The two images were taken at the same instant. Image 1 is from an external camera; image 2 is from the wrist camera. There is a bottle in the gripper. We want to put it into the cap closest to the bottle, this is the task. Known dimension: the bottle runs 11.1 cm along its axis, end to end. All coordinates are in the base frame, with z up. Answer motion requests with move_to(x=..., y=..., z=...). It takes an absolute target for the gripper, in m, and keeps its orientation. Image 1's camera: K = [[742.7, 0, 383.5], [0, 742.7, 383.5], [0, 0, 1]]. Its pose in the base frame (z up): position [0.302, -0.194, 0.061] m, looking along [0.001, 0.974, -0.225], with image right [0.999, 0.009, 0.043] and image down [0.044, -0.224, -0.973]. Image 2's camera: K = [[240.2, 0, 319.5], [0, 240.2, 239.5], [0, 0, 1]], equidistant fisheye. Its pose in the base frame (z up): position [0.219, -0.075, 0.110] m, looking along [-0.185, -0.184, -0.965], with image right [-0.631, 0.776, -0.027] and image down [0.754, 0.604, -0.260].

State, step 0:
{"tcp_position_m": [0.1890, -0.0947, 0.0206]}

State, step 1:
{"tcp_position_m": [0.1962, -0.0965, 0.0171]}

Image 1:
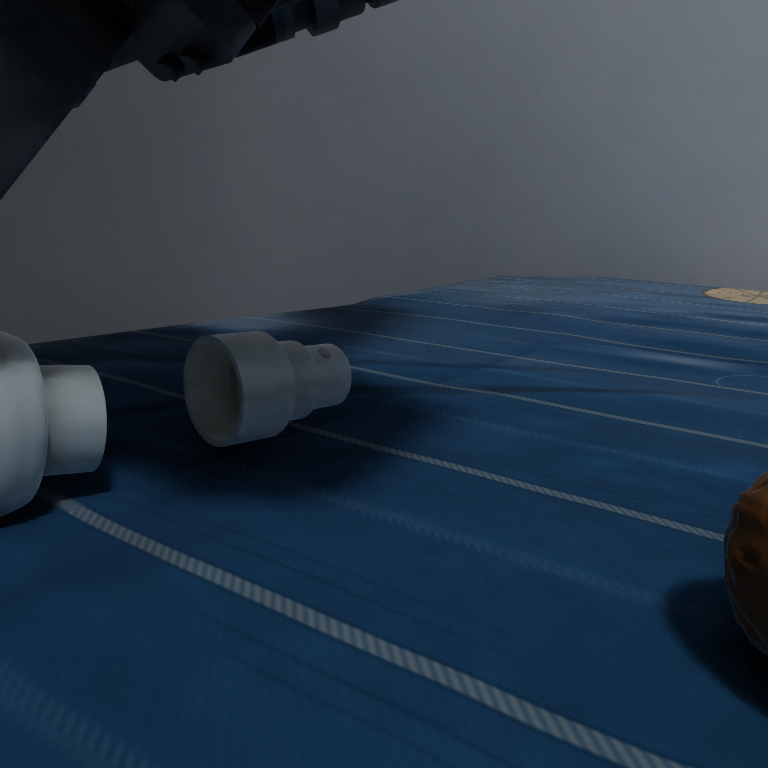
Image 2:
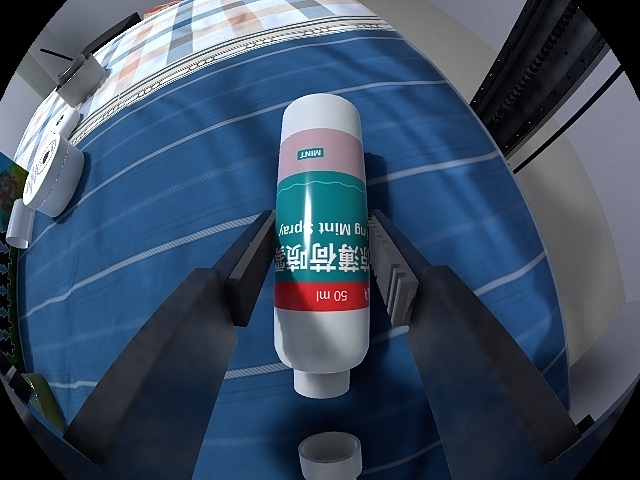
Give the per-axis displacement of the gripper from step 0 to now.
[0.0072, -0.0018, -0.0035]
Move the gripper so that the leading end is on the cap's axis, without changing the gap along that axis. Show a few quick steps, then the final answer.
Now at [0.1962, -0.0965, 0.0171]
Move by [-0.0002, 0.0002, 0.0017]
x: 0.1962 - 0.0002 = 0.1960
y: -0.0965 + 0.0002 = -0.0963
z: 0.0171 + 0.0017 = 0.0188
Answer: move_to(x=0.1960, y=-0.0963, z=0.0188)
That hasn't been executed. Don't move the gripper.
move_to(x=0.1962, y=-0.0965, z=0.0171)
